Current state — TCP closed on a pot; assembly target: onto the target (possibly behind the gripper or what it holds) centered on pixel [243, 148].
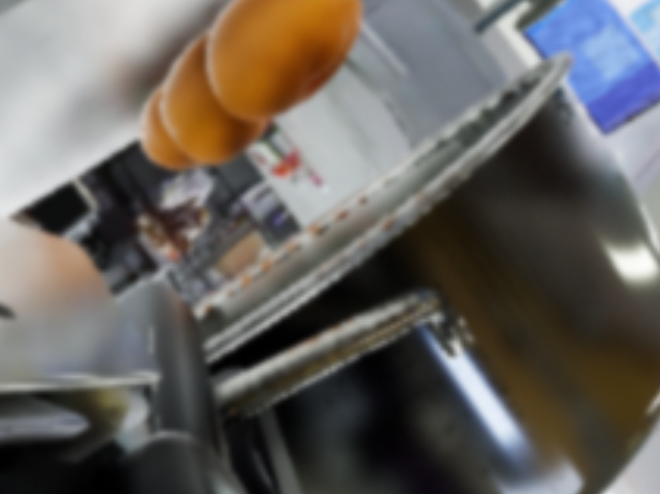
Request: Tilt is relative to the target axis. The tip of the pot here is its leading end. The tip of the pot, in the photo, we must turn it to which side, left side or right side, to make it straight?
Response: left

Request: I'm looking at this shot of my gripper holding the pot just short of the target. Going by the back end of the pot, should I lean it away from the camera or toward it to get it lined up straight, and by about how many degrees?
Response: Away from the camera, 4°

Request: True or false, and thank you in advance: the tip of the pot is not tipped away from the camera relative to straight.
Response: False

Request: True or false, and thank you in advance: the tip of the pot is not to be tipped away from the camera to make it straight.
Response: True
